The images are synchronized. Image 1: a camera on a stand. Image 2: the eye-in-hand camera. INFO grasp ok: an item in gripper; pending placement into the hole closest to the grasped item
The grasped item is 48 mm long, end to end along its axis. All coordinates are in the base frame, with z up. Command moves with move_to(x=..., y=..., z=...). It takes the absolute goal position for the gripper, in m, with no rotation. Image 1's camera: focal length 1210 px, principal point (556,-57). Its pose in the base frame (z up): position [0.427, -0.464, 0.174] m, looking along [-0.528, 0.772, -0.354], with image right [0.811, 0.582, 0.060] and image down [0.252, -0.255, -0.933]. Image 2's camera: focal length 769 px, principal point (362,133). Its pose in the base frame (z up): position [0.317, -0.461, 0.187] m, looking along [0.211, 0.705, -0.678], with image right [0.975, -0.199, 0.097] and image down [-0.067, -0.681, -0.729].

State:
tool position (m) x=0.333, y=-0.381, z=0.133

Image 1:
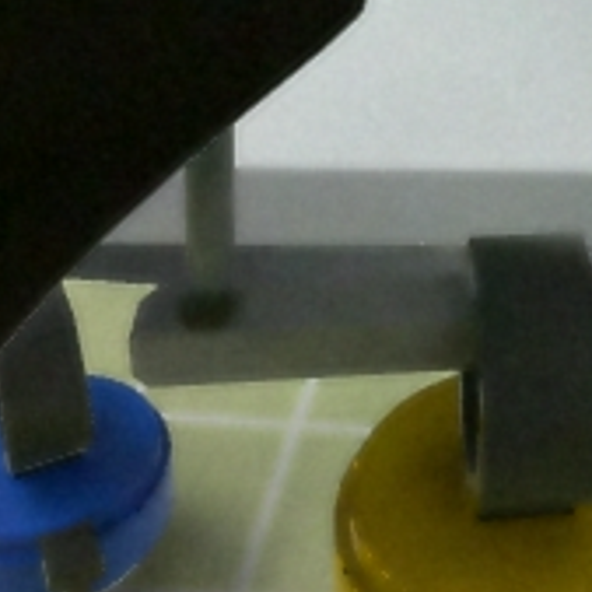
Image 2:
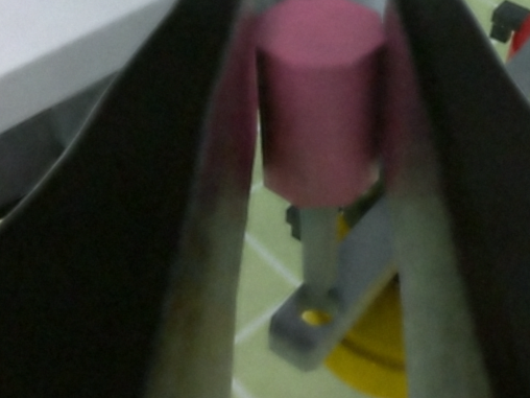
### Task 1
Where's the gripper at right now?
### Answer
x=0.333, y=-0.381, z=0.133
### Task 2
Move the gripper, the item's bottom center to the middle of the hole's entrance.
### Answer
move_to(x=0.333, y=-0.382, z=0.131)
